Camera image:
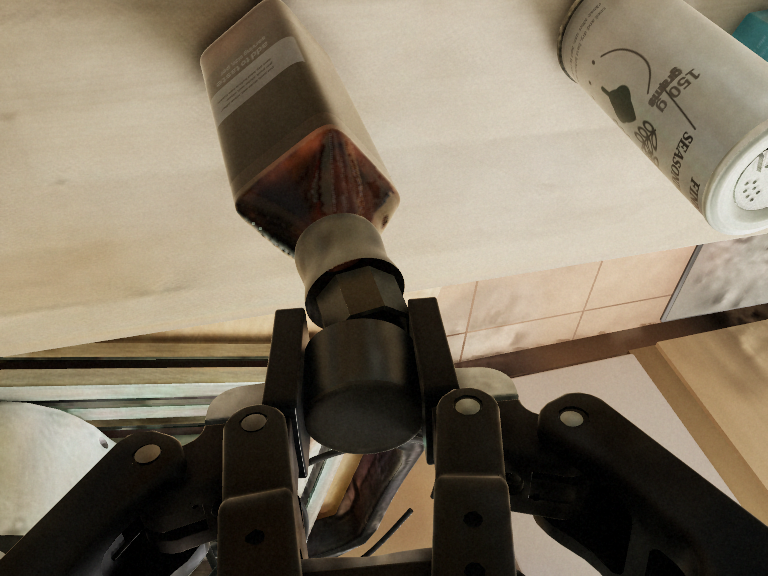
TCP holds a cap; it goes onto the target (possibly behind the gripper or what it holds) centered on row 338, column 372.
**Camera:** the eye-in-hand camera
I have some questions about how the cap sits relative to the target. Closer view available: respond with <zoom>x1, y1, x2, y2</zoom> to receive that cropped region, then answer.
<zoom>260, 280, 450, 470</zoom>
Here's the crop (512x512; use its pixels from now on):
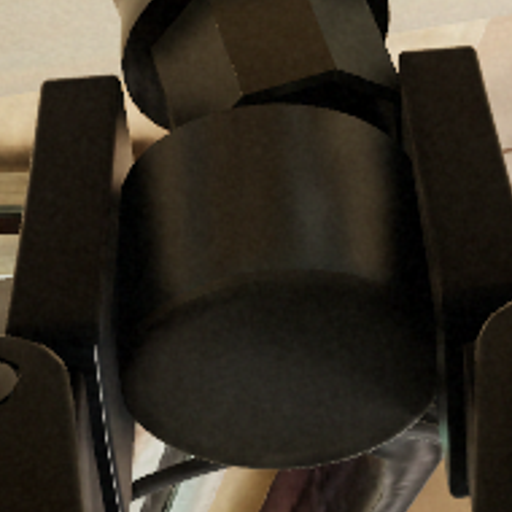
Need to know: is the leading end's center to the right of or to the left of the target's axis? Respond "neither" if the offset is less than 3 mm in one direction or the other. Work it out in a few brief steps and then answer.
Leading end at (271, 207), target at (301, 157)
Gap along the axis ≈ 6.4 mm
Pushed straight on, it lands at (252, 154)
Its miss has a component of 45.2 px to the left
Scale that way ≈ 11.12 px/mm
Offset = 45.2 / 11.12 = 4.1 mm
Final answer: Left
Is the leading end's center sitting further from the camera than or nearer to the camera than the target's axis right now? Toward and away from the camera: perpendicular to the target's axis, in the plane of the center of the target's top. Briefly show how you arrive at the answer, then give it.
Leading end at (271, 207), target at (301, 157)
Gap along the axis ≈ 6.4 mm
Pushed straight on, it lands at (252, 154)
Its miss has a component of 19.6 px nearer to the camera
Scale that way ≈ 7.01 px/mm
Offset = 19.6 / 7.01 = 2.8 mm
Final answer: Nearer
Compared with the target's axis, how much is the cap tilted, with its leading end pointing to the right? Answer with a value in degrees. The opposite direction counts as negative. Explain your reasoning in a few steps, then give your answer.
Leading end at (271, 207)
10 mm back along its center line: (277, 300)
If it were straight, that would be at (302, 297)
The difference has a component of 25.1 px to the left
At about 11.99 px/mm, that's 25.1 / 11.99 = 2.1 mm
Its tail end leans asin(2.1 / 10) = 12° that way, so its leading end points to the right
Final answer: 12
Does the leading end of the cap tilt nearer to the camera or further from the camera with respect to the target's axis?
Further
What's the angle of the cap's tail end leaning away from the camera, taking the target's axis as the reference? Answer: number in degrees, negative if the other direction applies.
-3
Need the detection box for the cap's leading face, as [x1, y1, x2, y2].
[116, 103, 422, 300]
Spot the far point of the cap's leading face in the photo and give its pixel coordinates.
(303, 297)
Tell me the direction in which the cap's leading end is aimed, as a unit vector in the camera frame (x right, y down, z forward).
[-0.07, -0.70, 0.71]
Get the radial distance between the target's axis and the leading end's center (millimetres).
4.9 mm
